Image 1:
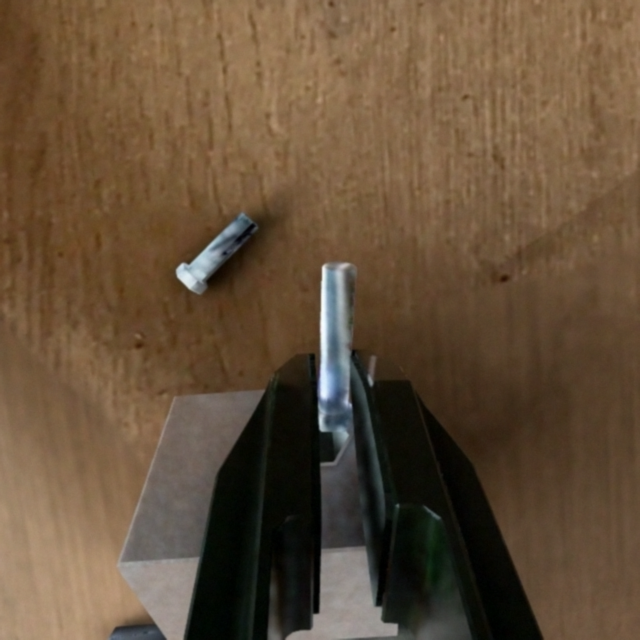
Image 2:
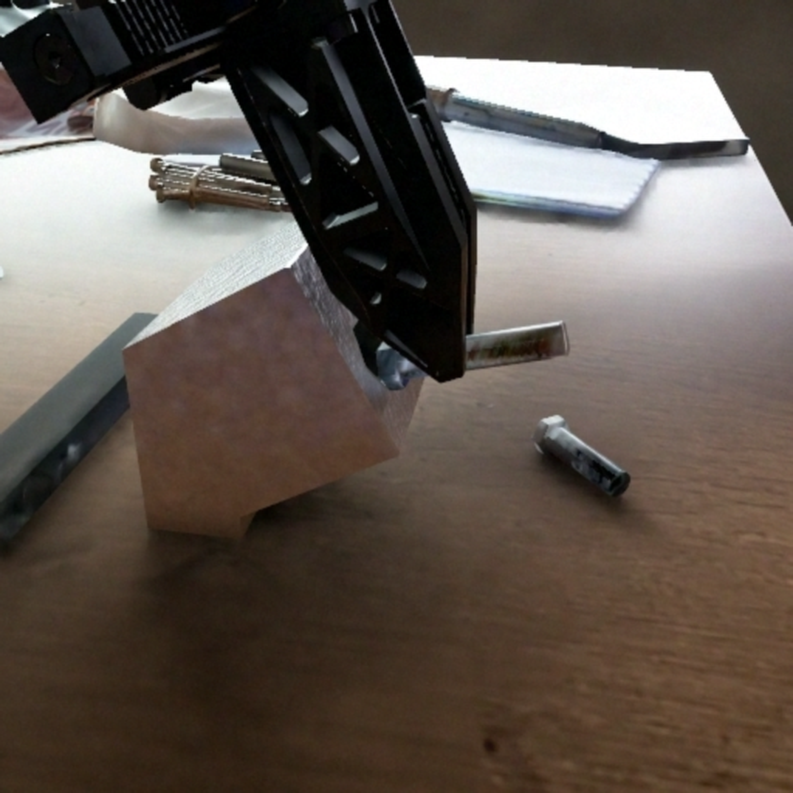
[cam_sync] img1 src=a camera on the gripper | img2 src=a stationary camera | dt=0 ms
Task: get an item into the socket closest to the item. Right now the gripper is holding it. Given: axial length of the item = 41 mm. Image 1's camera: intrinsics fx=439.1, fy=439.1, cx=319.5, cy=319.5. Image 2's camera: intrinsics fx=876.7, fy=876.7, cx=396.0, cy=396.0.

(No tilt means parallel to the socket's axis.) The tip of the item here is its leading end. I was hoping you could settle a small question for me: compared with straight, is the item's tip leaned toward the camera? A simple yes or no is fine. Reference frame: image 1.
Yes
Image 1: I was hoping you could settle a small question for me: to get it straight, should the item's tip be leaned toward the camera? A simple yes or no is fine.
No
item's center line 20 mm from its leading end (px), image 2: (470, 352)
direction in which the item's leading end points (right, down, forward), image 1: [-0.03, 0.92, 0.39]
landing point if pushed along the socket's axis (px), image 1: (332, 427)
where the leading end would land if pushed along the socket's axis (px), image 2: (375, 369)
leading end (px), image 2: (385, 365)
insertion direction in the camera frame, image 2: [-0.86, 0.36, 0.36]
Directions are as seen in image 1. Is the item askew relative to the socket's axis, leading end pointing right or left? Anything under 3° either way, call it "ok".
left
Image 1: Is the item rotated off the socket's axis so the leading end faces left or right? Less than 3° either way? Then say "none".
left
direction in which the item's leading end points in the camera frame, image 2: [-0.92, 0.12, 0.38]
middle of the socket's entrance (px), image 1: (315, 437)
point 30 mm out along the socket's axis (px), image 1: (303, 344)
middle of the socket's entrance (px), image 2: (373, 350)
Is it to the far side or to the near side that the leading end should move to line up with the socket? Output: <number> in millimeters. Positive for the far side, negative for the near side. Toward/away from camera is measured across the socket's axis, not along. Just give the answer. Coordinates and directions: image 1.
-2.6
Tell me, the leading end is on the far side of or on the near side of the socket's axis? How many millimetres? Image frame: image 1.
far side, 2.6 mm
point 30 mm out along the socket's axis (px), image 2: (491, 298)
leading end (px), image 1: (332, 420)
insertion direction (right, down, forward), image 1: [0.08, 0.81, 0.58]
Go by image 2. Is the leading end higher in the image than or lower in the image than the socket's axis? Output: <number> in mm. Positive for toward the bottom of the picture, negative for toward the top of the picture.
4.1
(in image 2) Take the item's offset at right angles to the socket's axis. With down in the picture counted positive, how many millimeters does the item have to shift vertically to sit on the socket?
-4.1 mm
